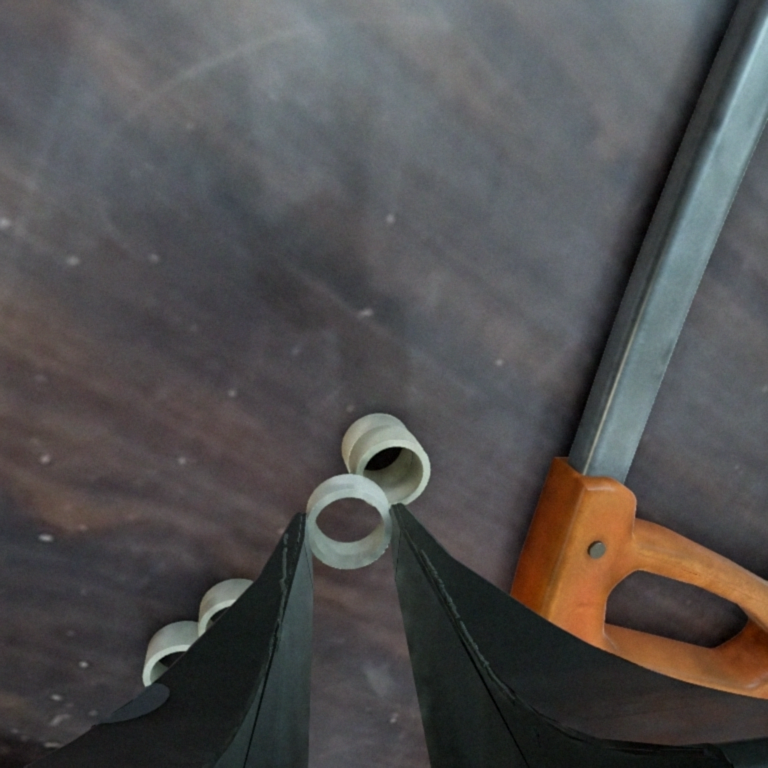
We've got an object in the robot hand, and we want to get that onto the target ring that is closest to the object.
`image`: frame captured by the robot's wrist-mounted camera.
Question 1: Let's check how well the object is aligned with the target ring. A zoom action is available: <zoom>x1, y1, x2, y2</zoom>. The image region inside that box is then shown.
<zoom>180, 290, 510, 620</zoom>
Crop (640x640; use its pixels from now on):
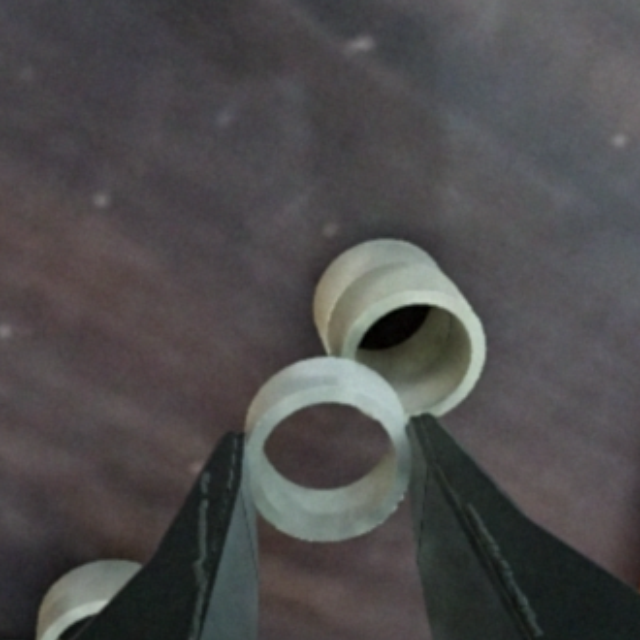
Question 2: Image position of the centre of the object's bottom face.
(325, 431)
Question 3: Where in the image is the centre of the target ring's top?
(413, 358)
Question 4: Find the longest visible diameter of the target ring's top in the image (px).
152 px
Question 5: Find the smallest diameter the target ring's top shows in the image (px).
128 px
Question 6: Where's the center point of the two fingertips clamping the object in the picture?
(324, 412)
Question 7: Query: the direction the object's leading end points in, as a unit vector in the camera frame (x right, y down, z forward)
[-0.10, -0.23, 0.97]
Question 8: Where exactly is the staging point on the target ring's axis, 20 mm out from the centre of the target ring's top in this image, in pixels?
(454, 434)
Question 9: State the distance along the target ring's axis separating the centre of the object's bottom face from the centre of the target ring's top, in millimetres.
7 mm
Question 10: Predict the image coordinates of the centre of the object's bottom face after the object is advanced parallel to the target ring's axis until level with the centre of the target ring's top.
(316, 403)
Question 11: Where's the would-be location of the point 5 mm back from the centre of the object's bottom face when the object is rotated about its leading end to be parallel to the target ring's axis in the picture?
(332, 452)
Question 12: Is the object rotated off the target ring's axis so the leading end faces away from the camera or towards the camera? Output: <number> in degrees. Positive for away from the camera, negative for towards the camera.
+8
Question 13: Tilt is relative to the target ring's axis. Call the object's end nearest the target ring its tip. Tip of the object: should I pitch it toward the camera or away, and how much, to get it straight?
Toward, 8°
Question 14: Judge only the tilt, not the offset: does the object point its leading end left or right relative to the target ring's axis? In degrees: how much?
right, 5°
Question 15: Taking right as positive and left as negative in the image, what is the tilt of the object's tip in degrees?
5°
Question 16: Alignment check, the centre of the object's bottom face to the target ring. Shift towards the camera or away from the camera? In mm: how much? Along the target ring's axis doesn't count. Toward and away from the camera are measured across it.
0 mm
